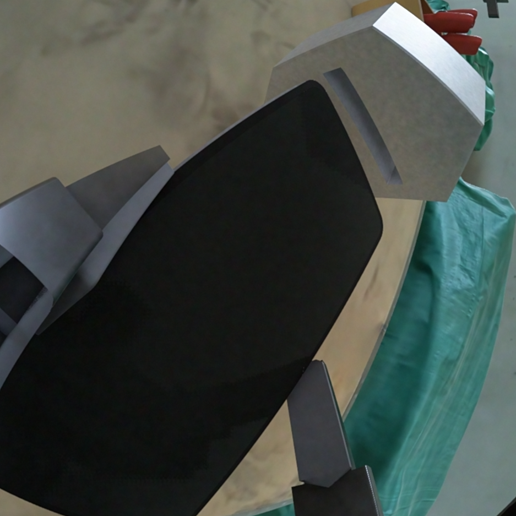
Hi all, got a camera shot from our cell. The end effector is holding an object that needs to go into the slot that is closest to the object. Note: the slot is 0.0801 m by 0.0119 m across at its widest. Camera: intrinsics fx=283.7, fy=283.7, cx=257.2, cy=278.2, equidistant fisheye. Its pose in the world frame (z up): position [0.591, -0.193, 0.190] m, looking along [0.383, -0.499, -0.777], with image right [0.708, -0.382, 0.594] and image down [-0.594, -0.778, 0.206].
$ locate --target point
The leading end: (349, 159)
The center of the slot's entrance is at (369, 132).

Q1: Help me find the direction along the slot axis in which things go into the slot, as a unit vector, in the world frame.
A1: [0.93, 0.37, 0.00]

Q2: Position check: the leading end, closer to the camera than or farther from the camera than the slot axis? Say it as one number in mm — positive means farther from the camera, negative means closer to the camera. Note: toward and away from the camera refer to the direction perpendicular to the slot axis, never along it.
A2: -13

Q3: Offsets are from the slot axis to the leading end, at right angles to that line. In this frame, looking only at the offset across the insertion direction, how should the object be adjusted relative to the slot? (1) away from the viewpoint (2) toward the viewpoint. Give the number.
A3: 1

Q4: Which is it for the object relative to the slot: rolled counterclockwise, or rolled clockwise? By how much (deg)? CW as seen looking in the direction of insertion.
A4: Counterclockwise, 1°

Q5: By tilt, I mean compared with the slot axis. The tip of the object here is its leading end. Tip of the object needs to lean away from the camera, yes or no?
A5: No

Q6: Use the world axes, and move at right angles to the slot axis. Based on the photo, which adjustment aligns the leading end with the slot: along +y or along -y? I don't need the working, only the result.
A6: -y

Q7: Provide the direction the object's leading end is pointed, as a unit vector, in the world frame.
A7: [0.98, 0.16, -0.10]

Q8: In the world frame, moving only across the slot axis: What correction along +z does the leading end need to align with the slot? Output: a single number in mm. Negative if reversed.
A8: -8

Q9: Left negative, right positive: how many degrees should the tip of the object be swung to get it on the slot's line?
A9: -5°
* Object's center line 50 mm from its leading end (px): (291, 233)
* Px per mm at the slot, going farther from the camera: 1.3
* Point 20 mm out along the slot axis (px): (356, 155)
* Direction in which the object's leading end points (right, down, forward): [0.57, -0.73, 0.38]
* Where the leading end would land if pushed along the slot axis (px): (374, 115)
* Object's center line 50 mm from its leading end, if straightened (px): (296, 252)
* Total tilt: 14°
